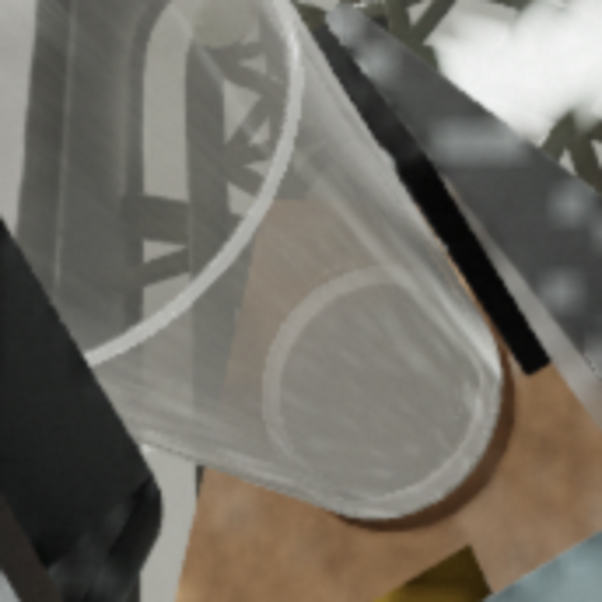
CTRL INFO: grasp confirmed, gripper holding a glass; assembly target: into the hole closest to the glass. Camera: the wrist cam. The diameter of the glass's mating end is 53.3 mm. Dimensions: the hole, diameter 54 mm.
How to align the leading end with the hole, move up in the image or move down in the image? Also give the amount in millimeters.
Down, 0.1 mm
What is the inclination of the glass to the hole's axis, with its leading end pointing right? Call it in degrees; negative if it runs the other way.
1
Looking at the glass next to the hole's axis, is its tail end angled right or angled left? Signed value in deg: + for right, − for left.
-1
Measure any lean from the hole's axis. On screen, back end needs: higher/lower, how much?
Higher, 2°
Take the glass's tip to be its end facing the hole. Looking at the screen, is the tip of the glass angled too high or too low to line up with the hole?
Too high
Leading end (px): (379, 386)
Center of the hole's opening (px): (390, 398)
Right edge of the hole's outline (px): (514, 386)
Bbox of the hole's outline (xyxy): [275, 282, 515, 532]
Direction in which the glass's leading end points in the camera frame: [0.36, 0.47, 0.80]
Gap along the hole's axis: 8.8 mm
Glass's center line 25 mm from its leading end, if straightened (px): (343, 350)
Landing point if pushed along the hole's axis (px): (390, 398)
